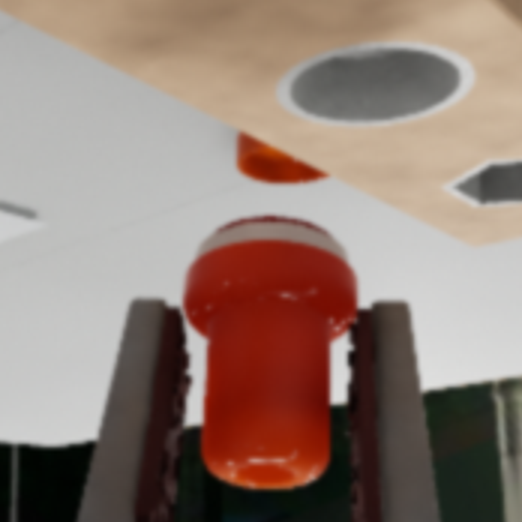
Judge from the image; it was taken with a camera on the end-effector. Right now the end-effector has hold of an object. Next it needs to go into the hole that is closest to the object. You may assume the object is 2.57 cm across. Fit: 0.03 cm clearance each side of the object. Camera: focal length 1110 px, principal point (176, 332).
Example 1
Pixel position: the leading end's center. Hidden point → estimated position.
(271, 250)
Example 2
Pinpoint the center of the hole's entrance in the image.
(374, 87)
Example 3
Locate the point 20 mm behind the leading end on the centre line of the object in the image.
(267, 372)
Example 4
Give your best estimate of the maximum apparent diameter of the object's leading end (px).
146
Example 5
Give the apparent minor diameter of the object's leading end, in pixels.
71
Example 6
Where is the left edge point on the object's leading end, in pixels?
(199, 251)
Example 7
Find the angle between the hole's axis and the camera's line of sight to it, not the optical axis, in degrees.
65
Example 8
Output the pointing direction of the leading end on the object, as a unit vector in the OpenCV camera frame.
[0.06, -0.90, 0.42]
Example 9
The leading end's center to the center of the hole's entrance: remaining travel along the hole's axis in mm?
27 mm
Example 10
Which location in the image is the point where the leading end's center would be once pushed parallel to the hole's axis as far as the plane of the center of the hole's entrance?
(267, 87)
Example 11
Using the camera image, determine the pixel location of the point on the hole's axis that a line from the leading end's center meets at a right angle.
(382, 250)
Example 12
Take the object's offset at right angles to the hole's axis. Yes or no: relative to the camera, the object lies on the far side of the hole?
No
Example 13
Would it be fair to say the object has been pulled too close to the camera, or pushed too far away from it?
pulled
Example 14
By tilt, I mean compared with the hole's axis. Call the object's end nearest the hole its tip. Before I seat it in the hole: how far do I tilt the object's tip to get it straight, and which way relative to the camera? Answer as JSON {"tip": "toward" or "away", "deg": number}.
{"tip": "toward", "deg": 13}
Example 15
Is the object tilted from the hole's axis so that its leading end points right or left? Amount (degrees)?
2° right
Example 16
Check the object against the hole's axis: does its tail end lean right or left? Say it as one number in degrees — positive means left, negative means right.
2
